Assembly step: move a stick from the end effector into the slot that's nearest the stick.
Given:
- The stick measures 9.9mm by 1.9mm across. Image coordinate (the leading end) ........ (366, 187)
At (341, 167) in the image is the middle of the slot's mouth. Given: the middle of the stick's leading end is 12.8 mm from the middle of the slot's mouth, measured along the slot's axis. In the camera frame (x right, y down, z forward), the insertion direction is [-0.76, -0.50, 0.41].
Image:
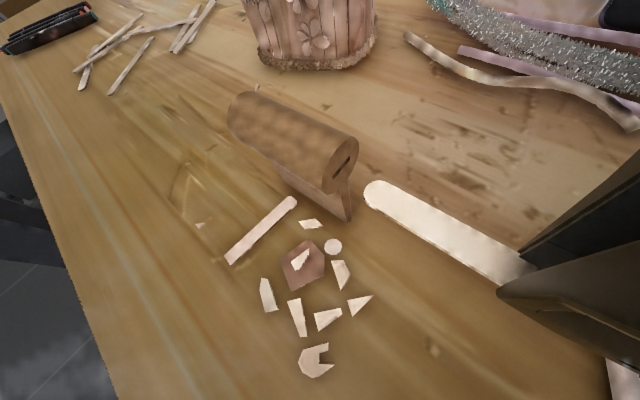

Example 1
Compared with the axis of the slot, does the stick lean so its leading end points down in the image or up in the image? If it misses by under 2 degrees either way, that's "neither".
neither
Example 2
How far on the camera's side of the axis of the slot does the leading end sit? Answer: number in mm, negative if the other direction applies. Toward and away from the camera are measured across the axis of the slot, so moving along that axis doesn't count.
3.1
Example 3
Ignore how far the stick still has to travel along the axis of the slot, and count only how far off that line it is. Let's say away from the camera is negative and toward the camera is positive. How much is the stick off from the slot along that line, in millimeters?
+3.1 mm
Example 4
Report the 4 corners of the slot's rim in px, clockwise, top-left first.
(349, 155), (350, 159), (333, 180), (332, 176)
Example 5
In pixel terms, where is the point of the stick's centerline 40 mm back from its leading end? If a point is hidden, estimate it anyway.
(496, 262)
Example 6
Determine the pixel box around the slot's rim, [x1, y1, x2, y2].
[332, 155, 350, 180]
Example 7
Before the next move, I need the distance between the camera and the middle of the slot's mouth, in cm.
8.2 cm
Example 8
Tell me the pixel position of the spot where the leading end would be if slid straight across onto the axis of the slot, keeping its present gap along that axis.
(371, 184)
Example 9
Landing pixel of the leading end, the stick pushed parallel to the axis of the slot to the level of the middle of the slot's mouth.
(336, 170)
